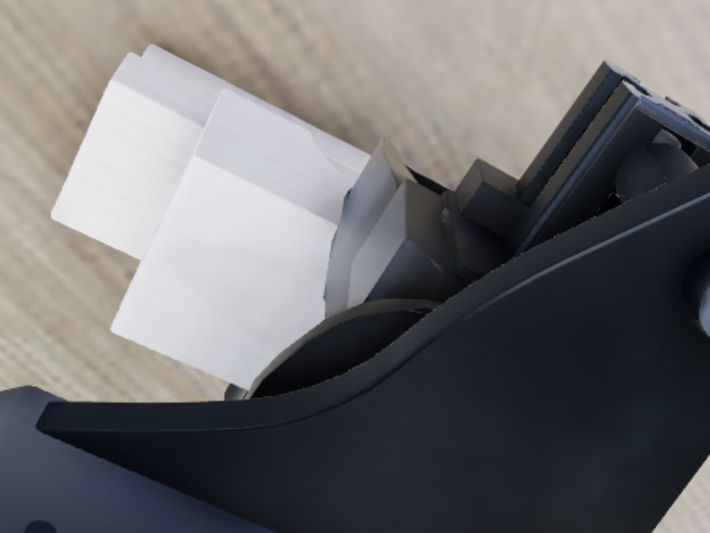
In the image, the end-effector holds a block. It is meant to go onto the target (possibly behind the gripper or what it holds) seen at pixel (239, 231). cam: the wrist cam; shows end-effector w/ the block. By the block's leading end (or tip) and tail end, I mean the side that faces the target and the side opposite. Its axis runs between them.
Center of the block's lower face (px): (355, 248)
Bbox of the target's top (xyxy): [46, 76, 429, 358]
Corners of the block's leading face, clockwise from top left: (224, 85), (559, 258), (464, 382), (151, 238)
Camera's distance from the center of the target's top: 15.0 cm
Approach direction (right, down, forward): [0.01, -0.55, 0.84]
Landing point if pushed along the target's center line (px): (355, 226)
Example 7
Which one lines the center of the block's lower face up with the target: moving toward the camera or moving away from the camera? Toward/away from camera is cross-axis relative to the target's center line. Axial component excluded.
Away
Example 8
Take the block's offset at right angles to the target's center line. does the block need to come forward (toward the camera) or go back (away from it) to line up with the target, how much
back, 3.3 mm
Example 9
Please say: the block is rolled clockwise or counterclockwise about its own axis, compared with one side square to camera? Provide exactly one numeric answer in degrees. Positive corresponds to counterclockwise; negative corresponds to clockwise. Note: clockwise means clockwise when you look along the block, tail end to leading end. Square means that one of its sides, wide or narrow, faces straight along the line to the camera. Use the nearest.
-30
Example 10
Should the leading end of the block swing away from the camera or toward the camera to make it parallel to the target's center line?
Toward
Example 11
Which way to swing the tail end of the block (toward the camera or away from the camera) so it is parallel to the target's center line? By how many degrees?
Away, 3°
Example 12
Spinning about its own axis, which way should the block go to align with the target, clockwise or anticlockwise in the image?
It should go clockwise.
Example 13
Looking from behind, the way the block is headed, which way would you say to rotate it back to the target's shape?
Clockwise.
